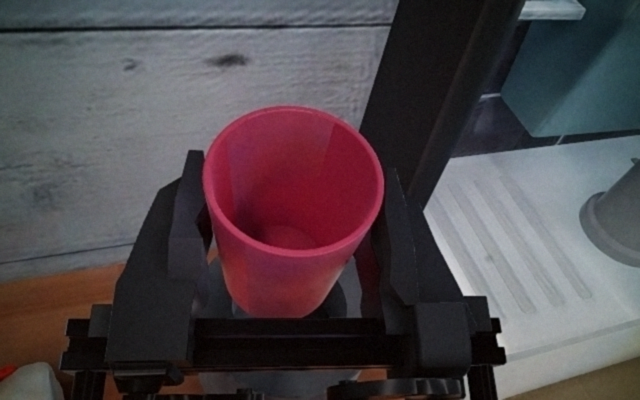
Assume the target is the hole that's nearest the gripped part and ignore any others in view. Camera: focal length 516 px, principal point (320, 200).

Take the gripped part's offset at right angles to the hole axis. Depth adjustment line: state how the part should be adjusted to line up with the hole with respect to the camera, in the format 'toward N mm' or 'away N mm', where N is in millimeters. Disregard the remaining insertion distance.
away 3.8 mm

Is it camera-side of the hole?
Yes.

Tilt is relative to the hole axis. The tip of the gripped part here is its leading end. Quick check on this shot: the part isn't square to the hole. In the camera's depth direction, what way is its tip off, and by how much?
Away from the camera, 8°

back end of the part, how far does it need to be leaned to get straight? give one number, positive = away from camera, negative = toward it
+8°

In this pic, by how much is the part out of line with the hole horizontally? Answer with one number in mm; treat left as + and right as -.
+6.3 mm

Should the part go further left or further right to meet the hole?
right
